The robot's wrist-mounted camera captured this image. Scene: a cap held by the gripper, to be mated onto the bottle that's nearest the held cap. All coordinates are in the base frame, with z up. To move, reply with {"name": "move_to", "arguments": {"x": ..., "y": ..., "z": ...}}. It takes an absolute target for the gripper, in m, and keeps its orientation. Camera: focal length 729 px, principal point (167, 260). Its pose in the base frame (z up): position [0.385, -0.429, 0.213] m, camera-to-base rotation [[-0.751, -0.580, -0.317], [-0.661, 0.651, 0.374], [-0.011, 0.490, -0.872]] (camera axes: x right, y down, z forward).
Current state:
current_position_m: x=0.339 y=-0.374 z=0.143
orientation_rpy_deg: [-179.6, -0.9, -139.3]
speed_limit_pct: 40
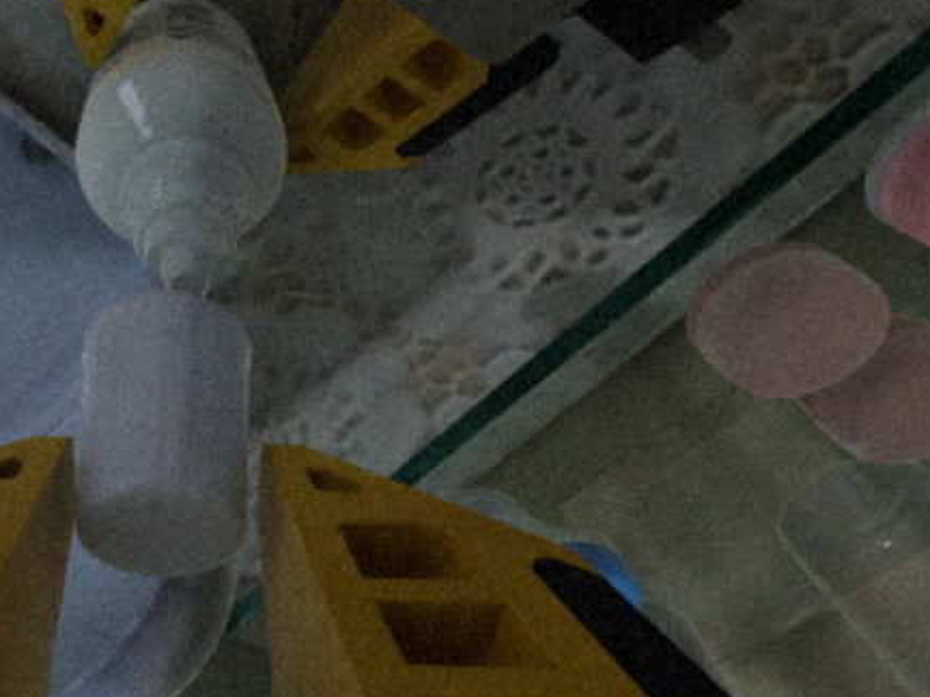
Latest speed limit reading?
40%
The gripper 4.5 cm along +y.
{"name": "move_to", "arguments": {"x": 0.339, "y": -0.329, "z": 0.143}}
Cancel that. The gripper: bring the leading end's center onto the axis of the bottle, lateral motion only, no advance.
{"name": "move_to", "arguments": {"x": 0.342, "y": -0.382, "z": 0.143}}
